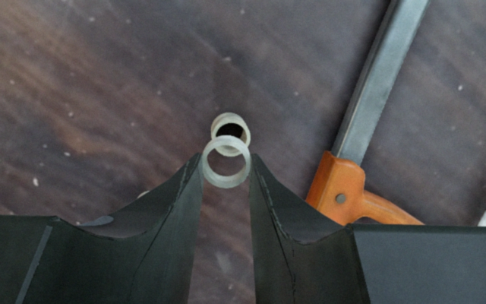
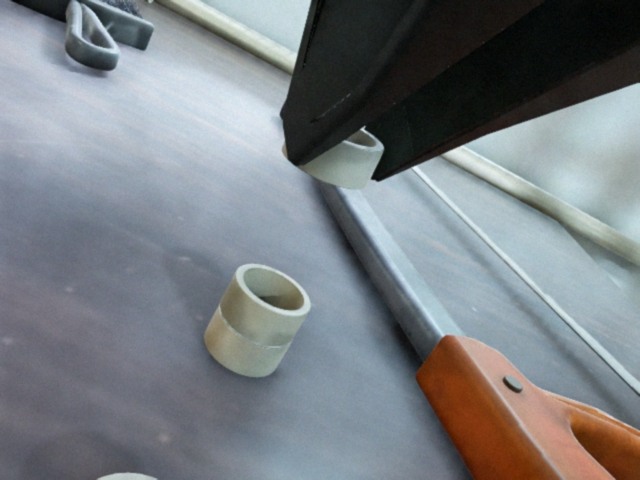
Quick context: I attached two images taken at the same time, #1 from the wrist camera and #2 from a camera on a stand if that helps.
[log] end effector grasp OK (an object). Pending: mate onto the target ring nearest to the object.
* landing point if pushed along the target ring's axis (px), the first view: [223, 137]
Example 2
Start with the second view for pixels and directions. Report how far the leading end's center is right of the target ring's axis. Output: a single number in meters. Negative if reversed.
-0.0035
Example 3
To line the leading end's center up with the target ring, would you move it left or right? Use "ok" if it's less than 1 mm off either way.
right
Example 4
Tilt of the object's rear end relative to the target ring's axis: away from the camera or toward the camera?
toward
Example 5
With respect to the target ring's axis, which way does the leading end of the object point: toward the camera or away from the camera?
away
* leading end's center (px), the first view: [226, 158]
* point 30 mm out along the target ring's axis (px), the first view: [235, 155]
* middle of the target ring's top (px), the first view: [231, 138]
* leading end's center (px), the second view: [324, 166]
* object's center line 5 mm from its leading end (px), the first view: [225, 161]
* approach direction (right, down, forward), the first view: [-0.09, -0.31, 0.95]
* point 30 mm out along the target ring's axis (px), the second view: [329, 188]
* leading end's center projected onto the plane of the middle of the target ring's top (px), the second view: [259, 286]
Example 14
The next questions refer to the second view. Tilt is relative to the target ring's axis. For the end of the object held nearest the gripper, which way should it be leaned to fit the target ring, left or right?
right
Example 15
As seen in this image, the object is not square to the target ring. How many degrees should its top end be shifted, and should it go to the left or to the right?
4.8 degrees, to the right
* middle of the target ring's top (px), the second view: [274, 288]
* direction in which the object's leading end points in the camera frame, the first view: [-0.01, -0.28, 0.96]
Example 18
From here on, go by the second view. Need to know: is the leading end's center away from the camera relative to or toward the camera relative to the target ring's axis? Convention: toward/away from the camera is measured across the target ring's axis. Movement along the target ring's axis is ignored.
toward
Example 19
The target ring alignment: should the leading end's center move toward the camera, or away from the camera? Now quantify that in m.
away, 0.0026 m
